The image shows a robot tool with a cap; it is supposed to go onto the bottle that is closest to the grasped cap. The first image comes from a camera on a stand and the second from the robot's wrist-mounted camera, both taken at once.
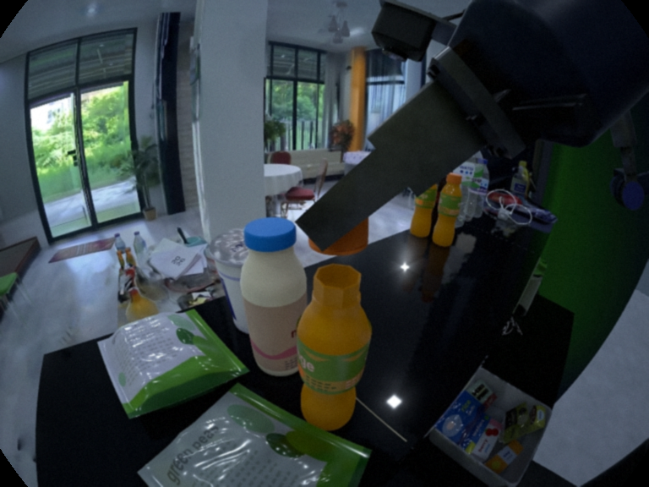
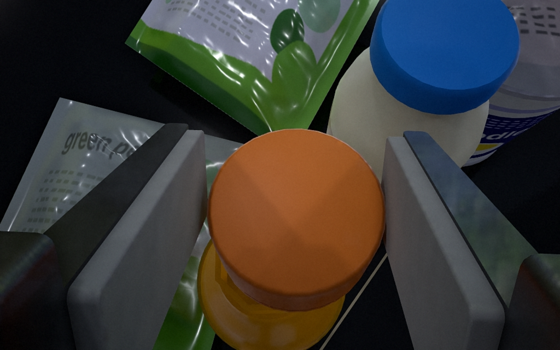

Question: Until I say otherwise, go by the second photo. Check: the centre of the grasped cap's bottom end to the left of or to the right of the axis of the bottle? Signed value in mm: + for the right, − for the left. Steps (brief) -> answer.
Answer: Bottom at (294, 233), bottle at (266, 256)
Gap along the axis ≈ 16.9 mm
Pushed straight on, it lands at (293, 248)
Its miss has a component of 27.1 px to the right
Scale that way ≈ 4.08 px/mm
Offset = 27.1 / 4.08 = 6.6 mm
Final answer: +6.6

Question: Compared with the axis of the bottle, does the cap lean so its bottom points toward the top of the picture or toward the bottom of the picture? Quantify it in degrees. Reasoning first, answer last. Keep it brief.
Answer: Bottom at (294, 233)
10 mm back along its center line: (295, 218)
If it were straight, that would be at (295, 221)
The difference has a component of 3.3 px toward the top of the picture
At about 5.08 px/mm, that's 3.3 / 5.08 = 0.6 mm
Its tail end leans asin(0.6 / 10) = 3° that way, so its bottom points toward the bottom of the picture
Final answer: down, 3°

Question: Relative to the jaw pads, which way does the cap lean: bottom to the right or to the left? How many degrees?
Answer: 0°

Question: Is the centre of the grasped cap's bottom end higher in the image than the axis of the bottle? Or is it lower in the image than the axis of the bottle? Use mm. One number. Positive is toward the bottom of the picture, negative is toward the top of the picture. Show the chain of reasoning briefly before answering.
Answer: Bottom at (294, 233), bottle at (266, 256)
Gap along the axis ≈ 16.9 mm
Pushed straight on, it lands at (293, 248)
Its miss has a component of 8.1 px toward the top of the picture
Scale that way ≈ 4.07 px/mm
Offset = 8.1 / 4.07 = 2.0 mm
Final answer: -2.0
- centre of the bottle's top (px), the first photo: (337, 275)
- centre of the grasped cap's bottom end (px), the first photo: (338, 242)
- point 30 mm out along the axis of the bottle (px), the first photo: (341, 225)
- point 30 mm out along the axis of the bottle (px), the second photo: (259, 228)
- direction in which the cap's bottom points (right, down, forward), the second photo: [0.02, 0.40, 0.92]
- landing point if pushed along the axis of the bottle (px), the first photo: (336, 269)
